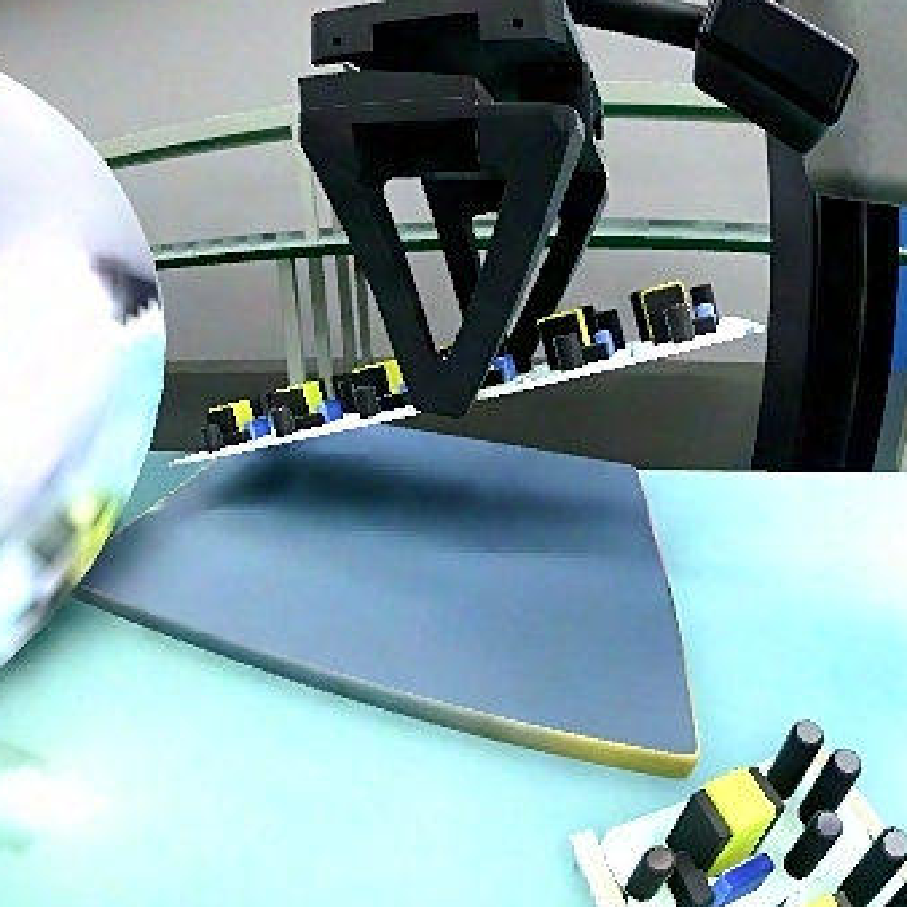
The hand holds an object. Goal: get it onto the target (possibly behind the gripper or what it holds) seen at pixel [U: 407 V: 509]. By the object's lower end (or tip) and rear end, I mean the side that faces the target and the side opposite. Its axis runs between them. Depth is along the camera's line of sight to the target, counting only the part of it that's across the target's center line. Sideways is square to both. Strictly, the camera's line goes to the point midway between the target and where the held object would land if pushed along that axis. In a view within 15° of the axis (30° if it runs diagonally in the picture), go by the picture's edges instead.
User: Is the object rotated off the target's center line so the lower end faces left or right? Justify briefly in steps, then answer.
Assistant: Lower end at (451, 399)
10 mm back along its center line: (442, 367)
If it were straight, that would be at (450, 367)
The difference has a component of 7.4 px left
At about 3.22 px/mm, that's 7.4 / 3.22 = 2.3 mm
Its rear end leans asin(2.3 / 10) = 13° that way, so its lower end points right
Answer: Right

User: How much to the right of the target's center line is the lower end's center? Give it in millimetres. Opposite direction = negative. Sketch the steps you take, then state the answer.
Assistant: Lower end at (451, 399), target at (407, 509)
Gap along the axis ≈ 35.8 mm
Pushed straight on, it lands at (449, 504)
Its miss has a component of 42.2 px right
Scale that way ≈ 3.02 px/mm
Offset = 42.2 / 3.02 = 14.0 mm
Answer: 14.0

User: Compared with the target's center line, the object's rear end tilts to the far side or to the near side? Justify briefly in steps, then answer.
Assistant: If it were straight, the object would be seen about 72° from end-on
It's seen about 86° from end-on
Its rear end leans 86 - 72 = 14° to the far side, so its lower end points to the near side
Answer: Far side

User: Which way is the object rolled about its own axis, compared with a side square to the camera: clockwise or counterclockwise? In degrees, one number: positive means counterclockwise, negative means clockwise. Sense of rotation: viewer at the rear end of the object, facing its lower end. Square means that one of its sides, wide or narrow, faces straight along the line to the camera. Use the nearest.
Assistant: -19
